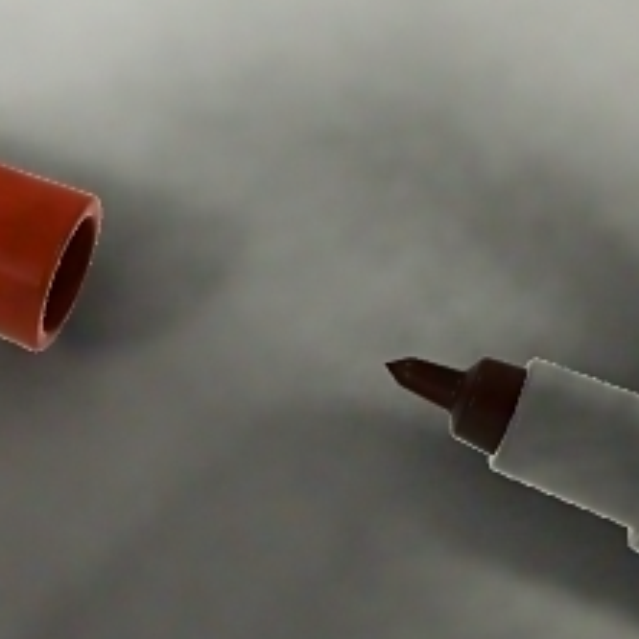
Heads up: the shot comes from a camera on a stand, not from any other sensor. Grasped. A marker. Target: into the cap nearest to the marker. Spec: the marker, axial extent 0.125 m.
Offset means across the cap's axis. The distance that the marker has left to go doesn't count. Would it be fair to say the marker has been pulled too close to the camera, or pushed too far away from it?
pulled

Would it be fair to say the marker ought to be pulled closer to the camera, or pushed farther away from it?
pushed

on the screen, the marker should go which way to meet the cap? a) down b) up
a

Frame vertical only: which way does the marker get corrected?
Toward the bottom

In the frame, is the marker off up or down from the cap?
up
